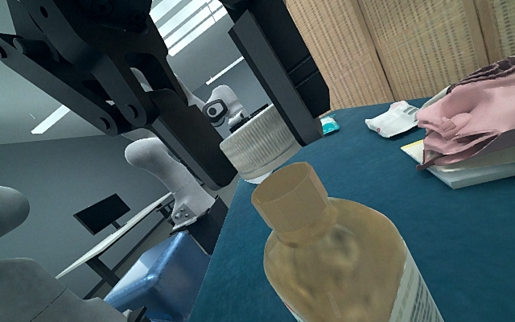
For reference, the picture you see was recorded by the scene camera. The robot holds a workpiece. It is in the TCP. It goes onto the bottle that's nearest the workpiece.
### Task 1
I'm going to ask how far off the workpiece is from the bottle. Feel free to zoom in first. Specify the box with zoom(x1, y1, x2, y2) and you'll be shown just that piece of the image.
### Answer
zoom(230, 90, 370, 230)
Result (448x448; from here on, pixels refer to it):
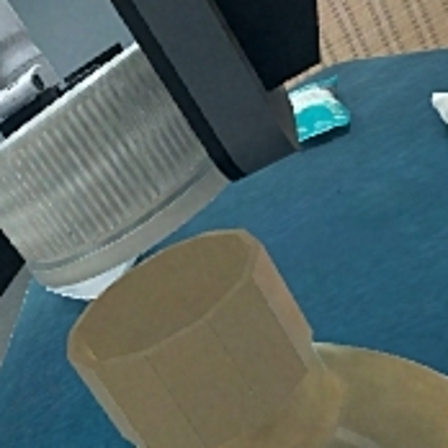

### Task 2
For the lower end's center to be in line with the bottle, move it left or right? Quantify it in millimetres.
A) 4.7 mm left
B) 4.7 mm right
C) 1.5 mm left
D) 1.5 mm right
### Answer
A

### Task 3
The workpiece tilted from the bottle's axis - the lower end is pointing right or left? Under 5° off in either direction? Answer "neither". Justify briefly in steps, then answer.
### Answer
Lower end at (139, 202)
10 mm back along its center line: (100, 148)
If it were straight, that would be at (103, 145)
The difference has a component of 4.2 px left
At about 6.97 px/mm, that's 4.2 / 6.97 = 0.6 mm
Its tail end leans asin(0.6 / 10) = 3° that way, so its lower end points right
=> neither

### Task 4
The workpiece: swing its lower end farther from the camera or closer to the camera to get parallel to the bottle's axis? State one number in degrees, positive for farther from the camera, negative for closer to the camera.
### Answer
-3

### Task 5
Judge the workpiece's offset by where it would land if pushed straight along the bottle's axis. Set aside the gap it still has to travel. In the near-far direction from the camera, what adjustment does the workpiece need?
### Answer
Move it nearer the camera.

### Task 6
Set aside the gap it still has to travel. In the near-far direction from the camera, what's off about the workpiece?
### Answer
It's too far from the camera.

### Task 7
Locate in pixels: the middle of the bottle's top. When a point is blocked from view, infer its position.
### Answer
(157, 291)

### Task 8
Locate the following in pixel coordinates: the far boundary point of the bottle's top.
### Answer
(141, 261)

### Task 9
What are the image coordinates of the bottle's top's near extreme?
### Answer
(181, 338)

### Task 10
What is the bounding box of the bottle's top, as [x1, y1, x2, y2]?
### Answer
[66, 228, 259, 368]

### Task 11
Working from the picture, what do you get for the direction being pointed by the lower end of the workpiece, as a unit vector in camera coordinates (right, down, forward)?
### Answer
[0.58, 0.77, 0.25]

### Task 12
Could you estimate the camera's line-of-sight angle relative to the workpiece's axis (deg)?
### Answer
75

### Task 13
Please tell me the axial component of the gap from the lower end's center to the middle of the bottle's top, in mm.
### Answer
11.9

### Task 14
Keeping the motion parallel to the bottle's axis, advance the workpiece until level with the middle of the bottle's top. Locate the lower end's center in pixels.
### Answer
(179, 267)
